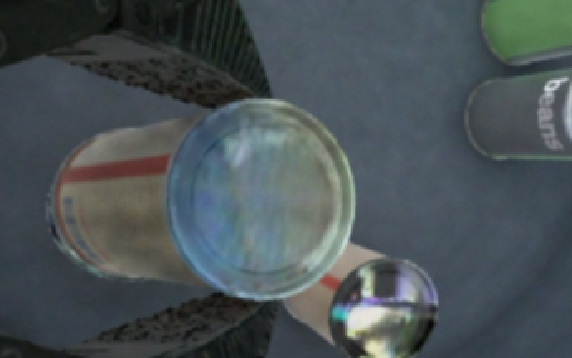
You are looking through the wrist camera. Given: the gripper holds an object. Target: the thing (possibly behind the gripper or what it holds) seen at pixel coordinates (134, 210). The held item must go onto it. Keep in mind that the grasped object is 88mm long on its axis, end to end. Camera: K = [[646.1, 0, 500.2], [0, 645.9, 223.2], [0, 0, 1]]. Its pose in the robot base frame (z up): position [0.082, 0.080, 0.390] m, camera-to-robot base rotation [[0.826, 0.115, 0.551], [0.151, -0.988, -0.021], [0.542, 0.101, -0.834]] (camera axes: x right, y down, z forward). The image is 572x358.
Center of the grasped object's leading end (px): x=138, y=203
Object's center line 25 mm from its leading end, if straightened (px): x=144, y=209
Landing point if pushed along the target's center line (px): x=136, y=201
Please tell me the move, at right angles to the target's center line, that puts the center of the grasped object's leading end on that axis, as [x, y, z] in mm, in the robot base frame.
[-0.1, -3.4, 0.0]
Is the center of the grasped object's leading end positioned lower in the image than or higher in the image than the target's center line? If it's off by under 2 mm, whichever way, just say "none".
Higher
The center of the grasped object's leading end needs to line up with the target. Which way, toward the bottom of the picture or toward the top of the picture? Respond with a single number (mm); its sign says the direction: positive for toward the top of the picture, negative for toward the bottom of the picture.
-3.3
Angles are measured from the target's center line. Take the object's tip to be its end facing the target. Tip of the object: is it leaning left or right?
Left.
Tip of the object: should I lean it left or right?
Right.
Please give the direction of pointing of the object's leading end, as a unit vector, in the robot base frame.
[-0.27, -0.12, -0.96]
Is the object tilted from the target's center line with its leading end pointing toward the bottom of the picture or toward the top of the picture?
Down
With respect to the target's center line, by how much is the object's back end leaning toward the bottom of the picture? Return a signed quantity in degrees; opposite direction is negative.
-4
